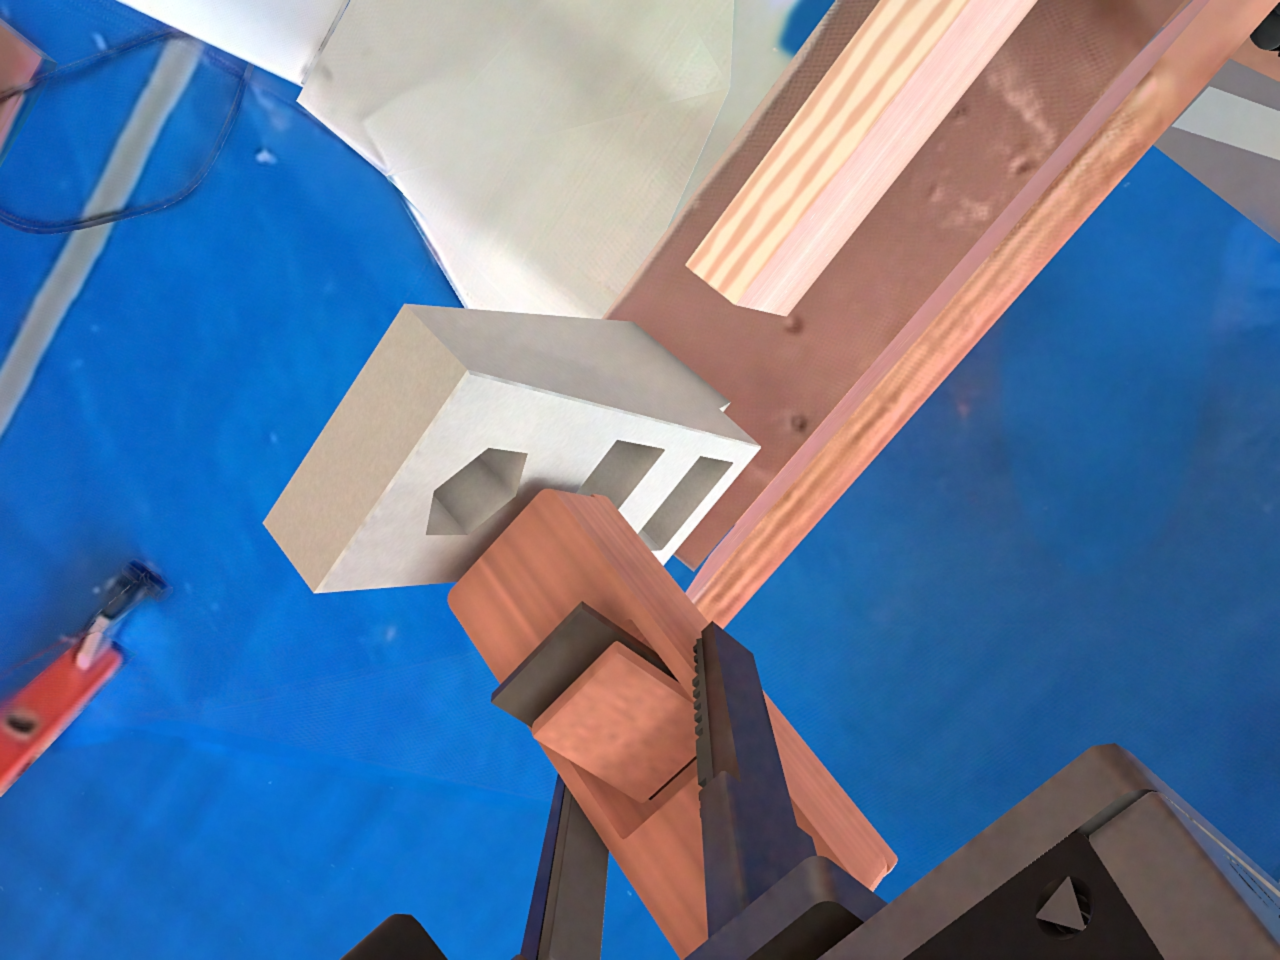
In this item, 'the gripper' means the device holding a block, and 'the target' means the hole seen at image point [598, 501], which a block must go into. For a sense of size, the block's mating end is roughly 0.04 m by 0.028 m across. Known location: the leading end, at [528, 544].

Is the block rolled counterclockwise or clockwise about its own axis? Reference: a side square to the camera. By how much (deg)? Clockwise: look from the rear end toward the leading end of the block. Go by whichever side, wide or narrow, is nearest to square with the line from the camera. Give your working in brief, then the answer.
Across its leading end, its midline runs from [479, 597] to [579, 489]
Square to the camera, that would run from [462, 592] to [591, 498]
So it's rolled about 26° counterclockwise
Answer: counterclockwise, 26°

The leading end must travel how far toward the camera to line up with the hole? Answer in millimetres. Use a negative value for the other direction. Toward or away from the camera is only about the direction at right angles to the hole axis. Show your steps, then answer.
Leading end at [528, 544], hole at [598, 501]
Gap along the axis ≈ 4.1 mm
Pushed straight in, it lands at [518, 533]
Its miss has a component of 30.7 px toward the camera
Scale that way ≈ 1.55 px/mm
Offset = 30.7 / 1.55 = 19.8 mm
Answer: -19.8

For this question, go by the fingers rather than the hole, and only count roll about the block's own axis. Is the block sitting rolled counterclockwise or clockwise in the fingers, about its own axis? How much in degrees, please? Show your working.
Across its leading end, its midline runs from [479, 597] to [579, 489]
Square in the fingers, that would run from [479, 597] to [578, 489]
So it's rolled about 1° clockwise
Answer: clockwise, 1°

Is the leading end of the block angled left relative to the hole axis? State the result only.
no

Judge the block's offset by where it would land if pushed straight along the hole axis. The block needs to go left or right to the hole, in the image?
Right

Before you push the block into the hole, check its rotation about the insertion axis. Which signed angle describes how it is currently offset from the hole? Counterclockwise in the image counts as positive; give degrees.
-3°

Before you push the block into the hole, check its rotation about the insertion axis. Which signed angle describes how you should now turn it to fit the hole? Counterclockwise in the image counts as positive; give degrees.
+3°
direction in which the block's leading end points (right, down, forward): [-0.59, -0.70, 0.40]
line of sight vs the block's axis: 65°
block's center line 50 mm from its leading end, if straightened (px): [659, 692]
